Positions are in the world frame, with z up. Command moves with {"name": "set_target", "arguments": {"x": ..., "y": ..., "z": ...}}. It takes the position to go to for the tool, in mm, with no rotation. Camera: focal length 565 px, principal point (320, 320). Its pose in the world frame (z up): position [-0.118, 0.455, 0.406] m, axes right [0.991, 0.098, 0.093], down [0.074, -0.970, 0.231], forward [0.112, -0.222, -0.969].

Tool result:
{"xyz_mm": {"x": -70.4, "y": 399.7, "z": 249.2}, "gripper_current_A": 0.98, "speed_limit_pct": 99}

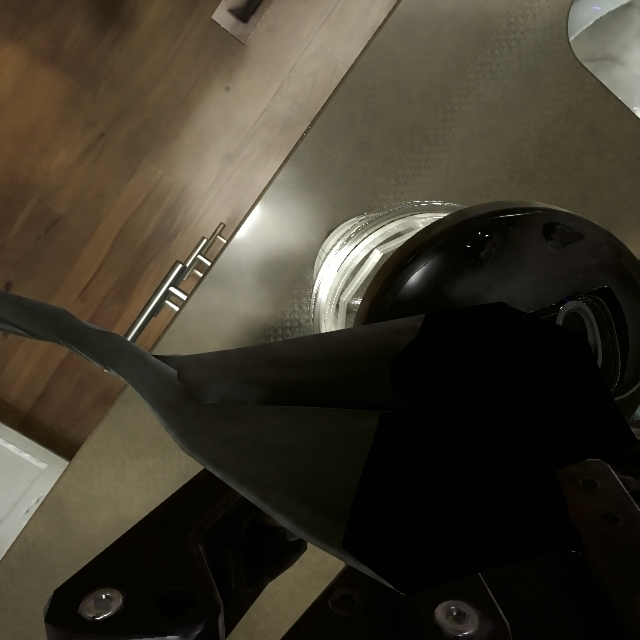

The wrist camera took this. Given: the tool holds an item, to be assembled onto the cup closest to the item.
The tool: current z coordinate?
249.2
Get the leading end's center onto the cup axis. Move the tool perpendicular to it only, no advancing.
{"name": "set_target", "arguments": {"x": -74.6, "y": 393.8, "z": 249.2}}
